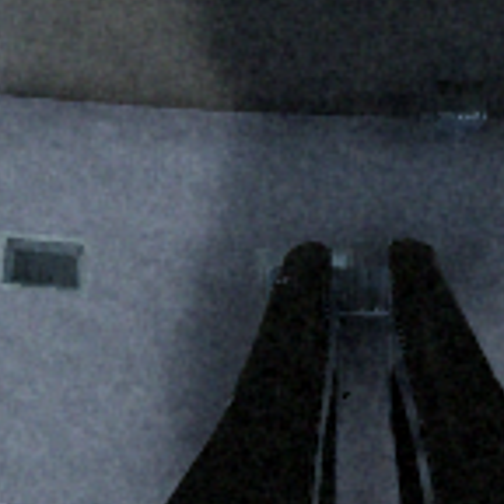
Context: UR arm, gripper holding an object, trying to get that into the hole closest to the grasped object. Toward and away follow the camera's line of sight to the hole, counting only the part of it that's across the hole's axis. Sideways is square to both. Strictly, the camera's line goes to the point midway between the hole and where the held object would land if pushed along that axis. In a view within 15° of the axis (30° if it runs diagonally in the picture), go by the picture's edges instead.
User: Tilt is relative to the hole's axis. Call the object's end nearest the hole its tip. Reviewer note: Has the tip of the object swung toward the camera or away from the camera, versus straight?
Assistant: The tip has swung 16° away from the camera.
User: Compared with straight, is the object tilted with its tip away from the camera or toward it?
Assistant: It's tilted with its tip away from the camera.
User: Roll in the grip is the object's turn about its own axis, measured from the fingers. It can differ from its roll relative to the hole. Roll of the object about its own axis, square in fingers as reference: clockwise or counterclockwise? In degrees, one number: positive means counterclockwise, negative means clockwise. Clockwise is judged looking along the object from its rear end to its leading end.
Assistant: -2
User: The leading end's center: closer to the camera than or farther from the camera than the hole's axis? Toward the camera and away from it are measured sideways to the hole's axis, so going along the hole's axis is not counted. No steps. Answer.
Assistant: Closer
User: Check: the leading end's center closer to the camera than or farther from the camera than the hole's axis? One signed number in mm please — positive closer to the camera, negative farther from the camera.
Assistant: 2.3
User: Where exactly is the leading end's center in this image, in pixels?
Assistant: [358, 292]
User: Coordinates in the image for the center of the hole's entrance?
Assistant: [306, 277]
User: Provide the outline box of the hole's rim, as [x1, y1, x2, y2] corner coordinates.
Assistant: [266, 253, 346, 300]
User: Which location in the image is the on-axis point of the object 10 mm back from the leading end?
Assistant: [359, 292]
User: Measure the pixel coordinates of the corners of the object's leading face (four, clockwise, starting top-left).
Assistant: [319, 270], [399, 270], [399, 315], [318, 314]
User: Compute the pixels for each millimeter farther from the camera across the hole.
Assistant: 6.4
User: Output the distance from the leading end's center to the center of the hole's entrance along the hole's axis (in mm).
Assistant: 15.2
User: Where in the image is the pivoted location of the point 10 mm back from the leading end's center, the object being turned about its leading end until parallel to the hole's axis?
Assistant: [374, 274]
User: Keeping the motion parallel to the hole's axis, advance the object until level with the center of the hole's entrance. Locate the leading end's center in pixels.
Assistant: [339, 315]
